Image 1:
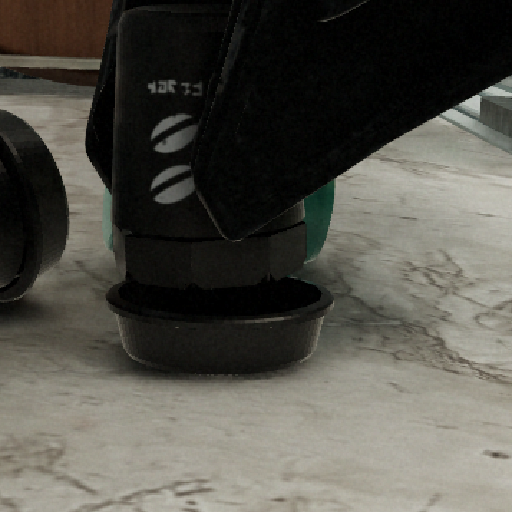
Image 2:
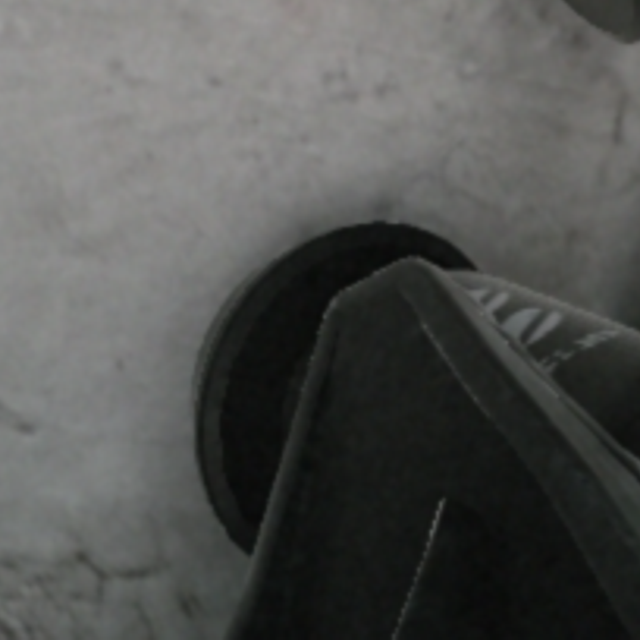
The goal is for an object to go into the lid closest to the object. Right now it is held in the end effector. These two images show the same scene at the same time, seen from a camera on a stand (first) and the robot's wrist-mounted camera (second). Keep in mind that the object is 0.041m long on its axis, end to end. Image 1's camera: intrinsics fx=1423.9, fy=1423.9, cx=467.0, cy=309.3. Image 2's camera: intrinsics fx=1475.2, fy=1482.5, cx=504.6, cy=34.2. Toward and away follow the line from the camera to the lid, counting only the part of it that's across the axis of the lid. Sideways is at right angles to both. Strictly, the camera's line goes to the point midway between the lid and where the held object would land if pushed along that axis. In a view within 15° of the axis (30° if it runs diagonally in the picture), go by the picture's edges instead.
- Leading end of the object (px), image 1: [210, 265]
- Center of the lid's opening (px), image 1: [221, 292]
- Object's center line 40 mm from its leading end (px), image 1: [201, 14]
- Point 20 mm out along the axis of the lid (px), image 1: [222, 169]
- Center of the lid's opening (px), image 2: [368, 403]
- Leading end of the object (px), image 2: [411, 418]
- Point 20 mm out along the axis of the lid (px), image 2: [481, 460]
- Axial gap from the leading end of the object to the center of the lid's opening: 3.9 mm
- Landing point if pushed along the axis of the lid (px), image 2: [390, 408]
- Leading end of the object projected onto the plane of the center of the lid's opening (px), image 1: [210, 288]

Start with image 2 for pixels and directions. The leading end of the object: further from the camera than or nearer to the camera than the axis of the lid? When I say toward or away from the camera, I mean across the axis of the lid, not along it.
Further

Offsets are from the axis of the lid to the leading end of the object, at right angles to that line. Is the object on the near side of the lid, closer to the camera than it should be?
No

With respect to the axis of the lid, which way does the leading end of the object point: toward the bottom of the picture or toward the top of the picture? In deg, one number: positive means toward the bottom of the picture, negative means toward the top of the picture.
3

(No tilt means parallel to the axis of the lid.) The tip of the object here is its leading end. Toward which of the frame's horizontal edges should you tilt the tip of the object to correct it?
Toward the top edge

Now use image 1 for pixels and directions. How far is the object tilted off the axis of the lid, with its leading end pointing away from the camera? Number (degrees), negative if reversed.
2
